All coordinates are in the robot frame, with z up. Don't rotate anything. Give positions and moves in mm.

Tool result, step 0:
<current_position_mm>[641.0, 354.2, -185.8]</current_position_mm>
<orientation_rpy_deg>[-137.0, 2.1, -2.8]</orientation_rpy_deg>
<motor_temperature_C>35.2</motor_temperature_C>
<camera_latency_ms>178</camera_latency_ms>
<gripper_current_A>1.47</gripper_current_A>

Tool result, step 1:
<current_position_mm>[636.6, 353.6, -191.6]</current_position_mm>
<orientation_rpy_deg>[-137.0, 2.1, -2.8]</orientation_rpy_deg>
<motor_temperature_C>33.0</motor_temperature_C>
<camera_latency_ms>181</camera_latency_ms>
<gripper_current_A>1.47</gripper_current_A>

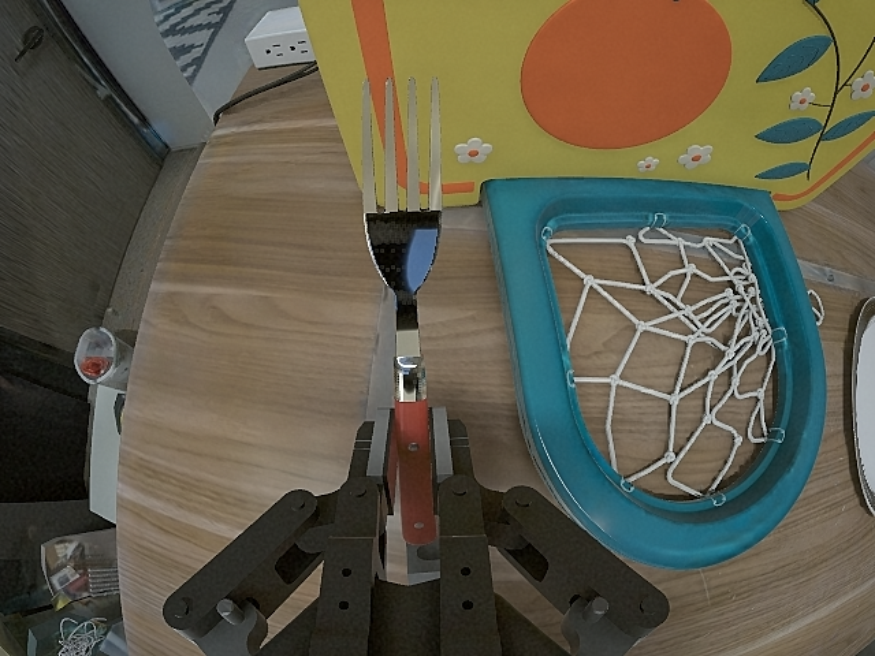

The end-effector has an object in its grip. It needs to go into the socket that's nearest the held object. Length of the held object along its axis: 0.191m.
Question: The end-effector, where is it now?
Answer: [636.6, 353.6, -191.6]
